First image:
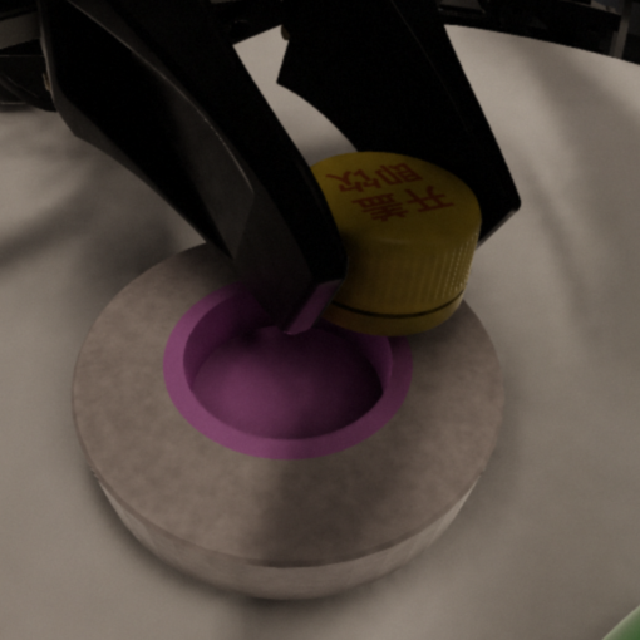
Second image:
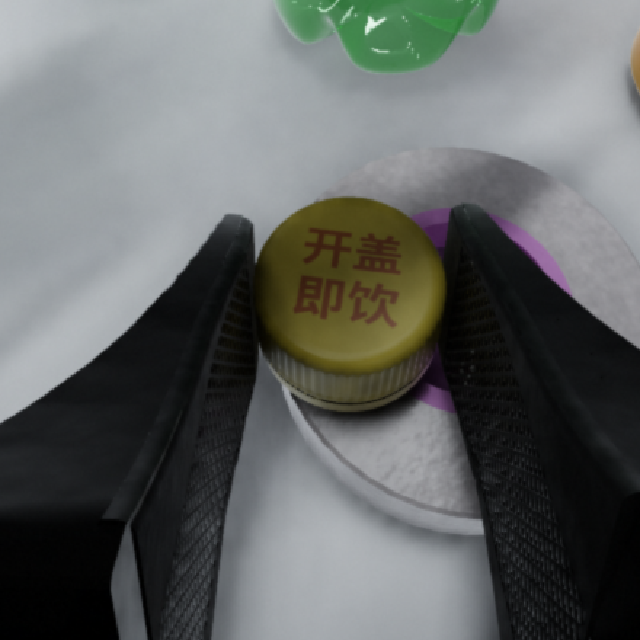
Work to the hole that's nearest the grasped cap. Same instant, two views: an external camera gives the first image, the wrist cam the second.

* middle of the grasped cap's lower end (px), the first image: (377,273)
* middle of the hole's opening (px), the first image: (287,351)
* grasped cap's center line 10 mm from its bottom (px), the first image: (385,225)
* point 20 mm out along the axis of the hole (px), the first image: (288,246)
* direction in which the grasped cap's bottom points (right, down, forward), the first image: [0.00, 0.74, 0.67]
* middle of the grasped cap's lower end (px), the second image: (347,320)
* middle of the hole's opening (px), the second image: (465,302)
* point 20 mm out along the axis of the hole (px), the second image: (484,249)
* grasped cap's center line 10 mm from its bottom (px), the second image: (349,294)
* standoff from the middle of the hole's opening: 4 mm
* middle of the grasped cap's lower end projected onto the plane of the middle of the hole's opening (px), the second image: (347,328)
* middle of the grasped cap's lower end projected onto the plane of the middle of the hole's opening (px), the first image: (375,289)
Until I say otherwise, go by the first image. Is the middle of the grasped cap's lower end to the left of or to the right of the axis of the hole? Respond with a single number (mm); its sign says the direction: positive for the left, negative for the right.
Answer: -14
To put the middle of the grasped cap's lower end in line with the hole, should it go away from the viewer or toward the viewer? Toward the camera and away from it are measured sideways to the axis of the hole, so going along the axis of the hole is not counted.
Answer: toward
